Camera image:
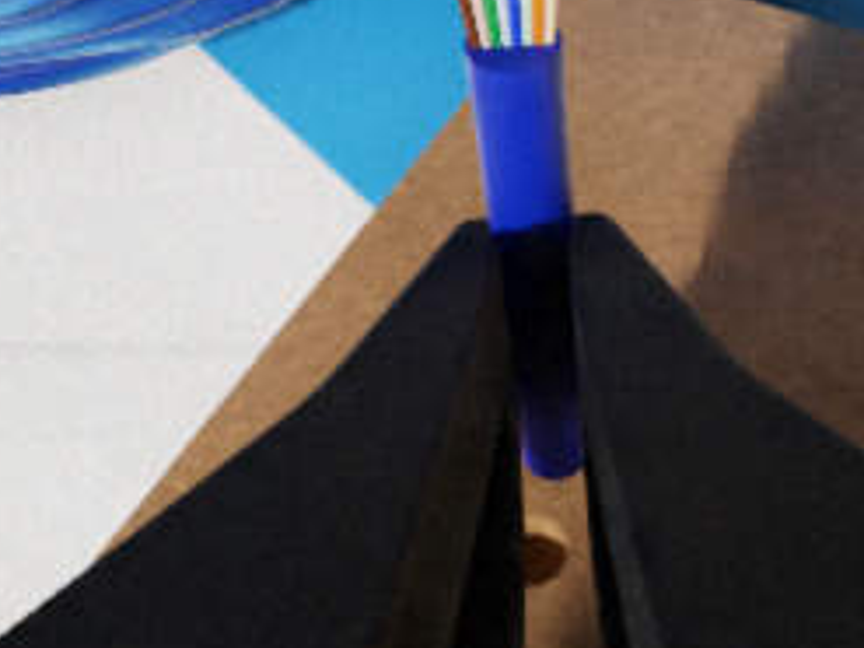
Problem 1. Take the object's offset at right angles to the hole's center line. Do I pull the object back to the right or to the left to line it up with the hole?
left
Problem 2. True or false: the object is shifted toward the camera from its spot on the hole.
False
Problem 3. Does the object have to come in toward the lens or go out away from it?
in
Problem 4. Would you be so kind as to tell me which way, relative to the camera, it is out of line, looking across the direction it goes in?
Away from the camera
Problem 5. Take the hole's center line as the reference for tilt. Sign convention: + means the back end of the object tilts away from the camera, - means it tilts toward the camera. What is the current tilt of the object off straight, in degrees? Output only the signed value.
+4
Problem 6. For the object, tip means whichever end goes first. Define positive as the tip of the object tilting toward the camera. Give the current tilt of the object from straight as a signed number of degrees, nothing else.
4
